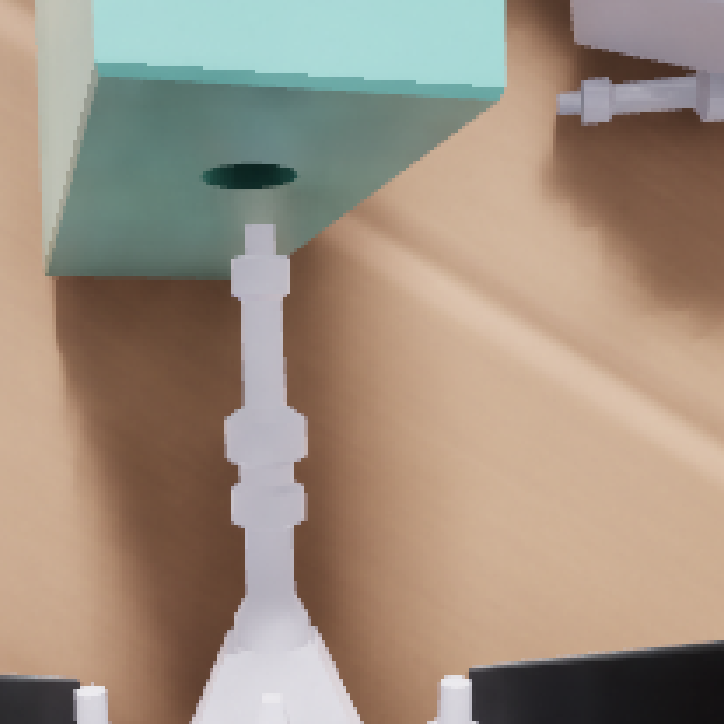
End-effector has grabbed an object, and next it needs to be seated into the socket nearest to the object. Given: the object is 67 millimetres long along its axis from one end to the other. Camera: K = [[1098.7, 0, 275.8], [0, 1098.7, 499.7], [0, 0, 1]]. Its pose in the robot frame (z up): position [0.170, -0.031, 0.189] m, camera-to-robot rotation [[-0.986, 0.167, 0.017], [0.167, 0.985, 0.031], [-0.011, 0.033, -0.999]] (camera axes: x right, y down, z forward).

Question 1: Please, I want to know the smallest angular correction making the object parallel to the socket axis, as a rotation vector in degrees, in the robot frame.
[10, -1, 0]
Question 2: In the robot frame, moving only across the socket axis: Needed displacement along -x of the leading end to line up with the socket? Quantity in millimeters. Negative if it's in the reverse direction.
-0.5
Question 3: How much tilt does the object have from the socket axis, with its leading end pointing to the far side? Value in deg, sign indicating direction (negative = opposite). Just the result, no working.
-11
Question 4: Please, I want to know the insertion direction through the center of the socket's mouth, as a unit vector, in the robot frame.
[-0.14, -0.99, 0.00]
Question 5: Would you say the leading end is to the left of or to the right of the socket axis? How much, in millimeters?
0.6 mm right
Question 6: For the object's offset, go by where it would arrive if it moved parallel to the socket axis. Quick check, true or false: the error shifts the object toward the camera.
False
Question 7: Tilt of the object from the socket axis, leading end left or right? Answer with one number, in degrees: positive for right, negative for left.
0
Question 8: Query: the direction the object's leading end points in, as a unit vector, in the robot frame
[-0.14, -0.97, 0.18]
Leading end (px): (259, 224)
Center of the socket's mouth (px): (249, 176)
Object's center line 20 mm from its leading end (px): (267, 488)
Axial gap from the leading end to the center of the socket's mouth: 2.0 mm
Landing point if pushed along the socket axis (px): (258, 196)
